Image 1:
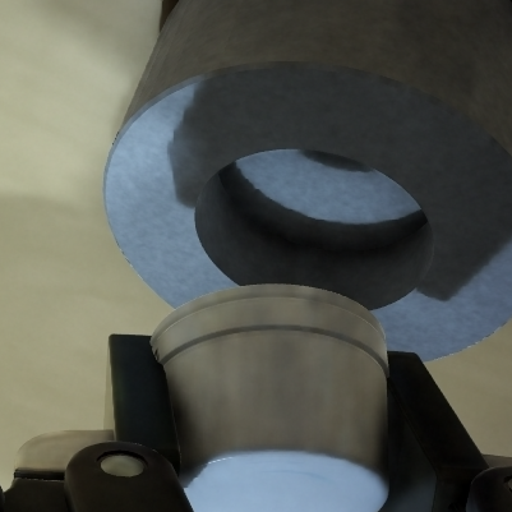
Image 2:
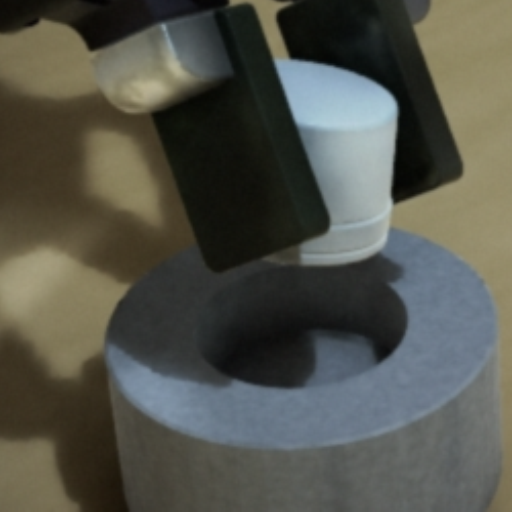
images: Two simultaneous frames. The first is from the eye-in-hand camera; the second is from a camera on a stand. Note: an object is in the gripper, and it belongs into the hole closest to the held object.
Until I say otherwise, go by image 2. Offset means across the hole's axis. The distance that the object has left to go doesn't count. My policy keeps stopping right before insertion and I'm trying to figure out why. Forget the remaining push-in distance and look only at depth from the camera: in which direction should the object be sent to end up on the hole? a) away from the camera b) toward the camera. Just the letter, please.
a

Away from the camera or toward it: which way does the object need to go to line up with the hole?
away

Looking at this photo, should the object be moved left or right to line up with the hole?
It should be moved right.

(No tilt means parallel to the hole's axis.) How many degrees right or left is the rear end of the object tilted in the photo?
13° right.

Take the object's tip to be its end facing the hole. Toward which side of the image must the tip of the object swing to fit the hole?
Right

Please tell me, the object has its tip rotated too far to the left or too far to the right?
Too far to the left.

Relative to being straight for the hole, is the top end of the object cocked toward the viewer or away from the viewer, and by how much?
Away from the viewer, 9°

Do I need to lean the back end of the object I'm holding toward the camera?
Yes.
